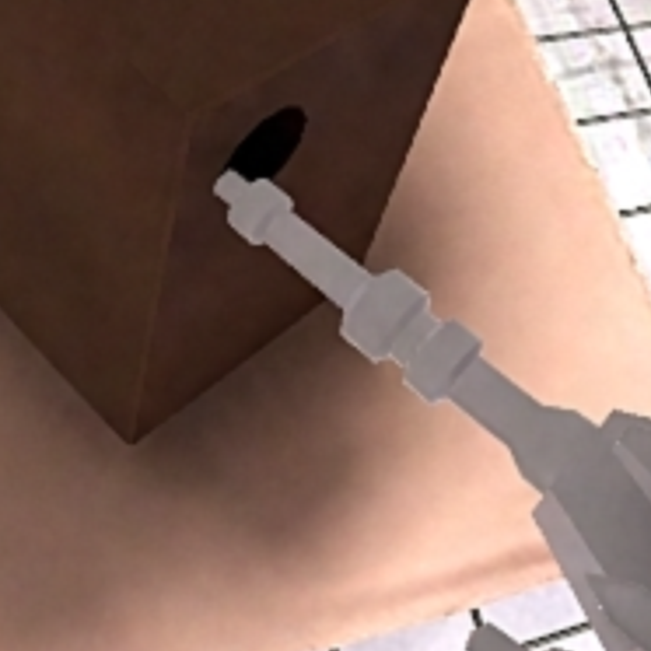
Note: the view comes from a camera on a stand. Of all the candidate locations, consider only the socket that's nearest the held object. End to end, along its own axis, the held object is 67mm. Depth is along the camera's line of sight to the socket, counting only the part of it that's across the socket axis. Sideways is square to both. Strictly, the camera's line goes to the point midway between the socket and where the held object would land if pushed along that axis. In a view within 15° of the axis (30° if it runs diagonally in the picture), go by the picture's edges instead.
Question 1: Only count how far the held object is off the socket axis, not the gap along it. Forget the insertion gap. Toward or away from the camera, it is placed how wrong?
Too much toward the camera
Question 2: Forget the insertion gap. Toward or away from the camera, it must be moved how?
Away from the camera
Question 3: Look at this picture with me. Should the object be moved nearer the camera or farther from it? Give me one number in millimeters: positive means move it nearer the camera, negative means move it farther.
-6.1 mm
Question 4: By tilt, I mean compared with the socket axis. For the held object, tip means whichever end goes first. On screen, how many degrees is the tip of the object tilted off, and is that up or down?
2°, down
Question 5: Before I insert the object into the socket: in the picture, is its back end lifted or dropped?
Lifted
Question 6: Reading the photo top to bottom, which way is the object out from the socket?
Toward the bottom
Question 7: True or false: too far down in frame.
True
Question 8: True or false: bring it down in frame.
False
